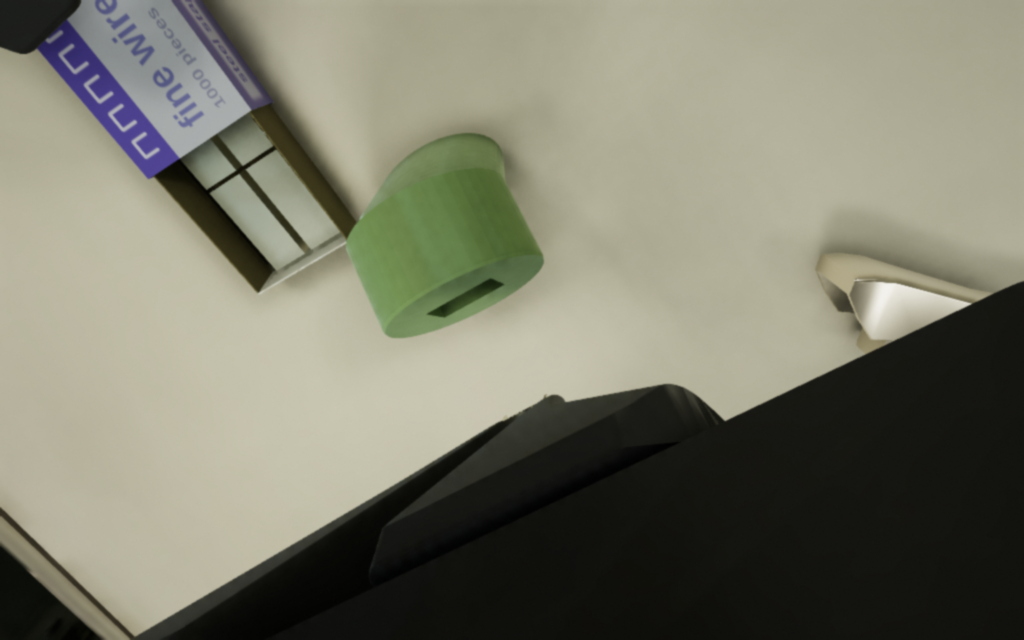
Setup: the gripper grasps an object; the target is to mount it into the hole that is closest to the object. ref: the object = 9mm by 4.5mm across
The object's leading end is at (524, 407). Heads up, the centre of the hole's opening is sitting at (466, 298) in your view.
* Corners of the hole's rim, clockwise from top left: (425, 314), (490, 278), (505, 284), (444, 317)
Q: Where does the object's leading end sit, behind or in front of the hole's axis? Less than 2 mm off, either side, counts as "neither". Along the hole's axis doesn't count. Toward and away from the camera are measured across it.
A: In front
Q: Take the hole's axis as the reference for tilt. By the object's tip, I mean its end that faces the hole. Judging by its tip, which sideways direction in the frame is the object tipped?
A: Left
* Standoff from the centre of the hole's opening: 23.8 mm
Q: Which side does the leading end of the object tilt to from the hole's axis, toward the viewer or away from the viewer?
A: Toward
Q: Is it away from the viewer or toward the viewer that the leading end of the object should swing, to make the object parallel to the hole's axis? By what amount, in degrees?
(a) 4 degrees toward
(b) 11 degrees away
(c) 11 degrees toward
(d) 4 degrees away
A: b
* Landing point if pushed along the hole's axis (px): (468, 292)
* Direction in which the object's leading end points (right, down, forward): [-0.48, -0.87, -0.02]
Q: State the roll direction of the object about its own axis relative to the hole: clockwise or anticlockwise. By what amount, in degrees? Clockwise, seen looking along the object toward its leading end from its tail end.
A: Clockwise, 2 degrees
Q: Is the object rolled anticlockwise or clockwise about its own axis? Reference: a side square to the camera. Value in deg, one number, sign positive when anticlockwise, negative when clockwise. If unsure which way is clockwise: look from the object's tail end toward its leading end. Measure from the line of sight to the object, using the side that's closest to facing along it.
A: 13
